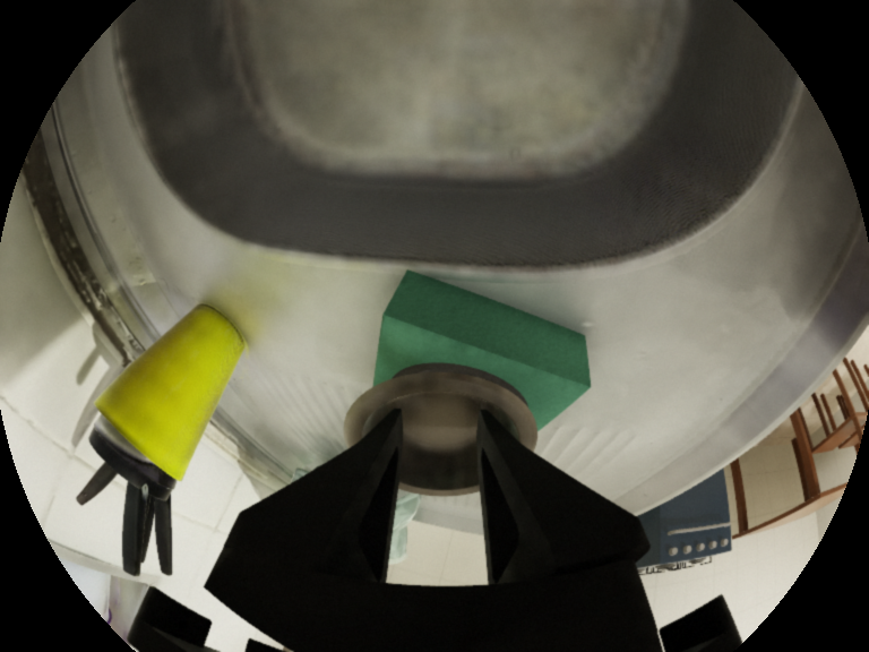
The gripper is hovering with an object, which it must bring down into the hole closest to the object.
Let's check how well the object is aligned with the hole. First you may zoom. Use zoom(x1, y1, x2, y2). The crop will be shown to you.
zoom(300, 240, 580, 520)
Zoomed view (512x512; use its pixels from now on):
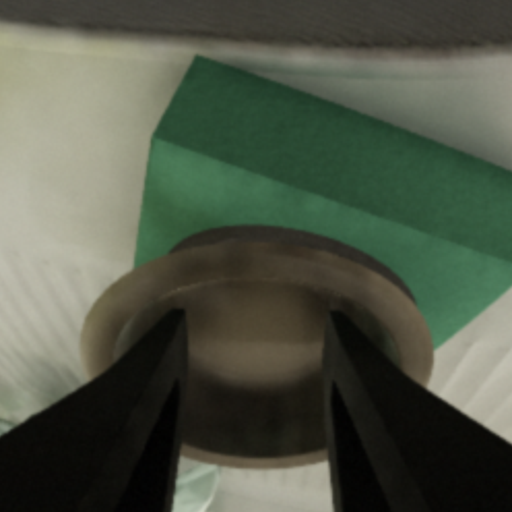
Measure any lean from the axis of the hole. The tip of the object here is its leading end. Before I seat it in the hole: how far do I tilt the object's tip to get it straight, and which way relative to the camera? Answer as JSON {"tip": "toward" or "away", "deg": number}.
{"tip": "toward", "deg": 17}
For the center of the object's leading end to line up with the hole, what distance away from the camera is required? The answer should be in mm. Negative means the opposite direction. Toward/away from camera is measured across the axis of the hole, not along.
8.6
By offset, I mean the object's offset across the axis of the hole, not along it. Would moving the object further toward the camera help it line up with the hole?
No
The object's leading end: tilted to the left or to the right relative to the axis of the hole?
Left
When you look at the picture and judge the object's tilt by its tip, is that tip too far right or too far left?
The tip is too far left.
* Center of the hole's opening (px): (286, 308)
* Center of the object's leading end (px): (257, 322)
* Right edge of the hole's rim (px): (396, 333)
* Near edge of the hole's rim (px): (305, 243)
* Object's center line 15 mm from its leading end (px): (255, 375)
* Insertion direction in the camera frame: [0.24, -0.69, 0.68]
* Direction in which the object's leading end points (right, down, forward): [0.05, -0.48, 0.88]
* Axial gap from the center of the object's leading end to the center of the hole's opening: 9.9 mm
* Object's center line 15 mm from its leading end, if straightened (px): (240, 384)
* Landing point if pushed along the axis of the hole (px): (268, 284)
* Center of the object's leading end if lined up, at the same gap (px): (277, 344)
